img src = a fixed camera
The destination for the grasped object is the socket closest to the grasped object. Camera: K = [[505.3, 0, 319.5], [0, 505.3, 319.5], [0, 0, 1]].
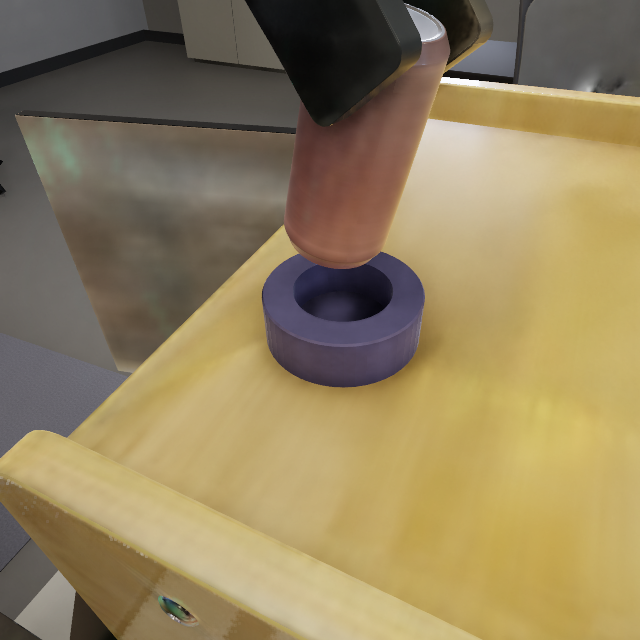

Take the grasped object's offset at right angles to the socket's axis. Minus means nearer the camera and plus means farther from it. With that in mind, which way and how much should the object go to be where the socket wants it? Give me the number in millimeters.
-1.3 mm
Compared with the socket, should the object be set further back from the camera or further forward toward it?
Further forward
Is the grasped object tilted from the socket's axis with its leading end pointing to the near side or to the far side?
Far side
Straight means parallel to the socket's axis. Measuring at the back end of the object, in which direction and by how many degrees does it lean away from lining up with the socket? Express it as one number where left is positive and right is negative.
-11°
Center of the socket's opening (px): (342, 288)
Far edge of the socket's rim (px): (342, 260)
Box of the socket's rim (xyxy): [292, 260, 392, 321]
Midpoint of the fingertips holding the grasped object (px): (407, 86)
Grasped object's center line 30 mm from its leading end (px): (357, 135)
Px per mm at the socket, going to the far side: 2.1
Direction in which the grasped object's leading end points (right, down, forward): [-0.16, 0.65, 0.74]
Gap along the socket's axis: 15.9 mm
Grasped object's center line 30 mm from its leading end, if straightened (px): (332, 125)
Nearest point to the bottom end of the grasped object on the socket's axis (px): (343, 241)
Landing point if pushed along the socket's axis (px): (333, 286)
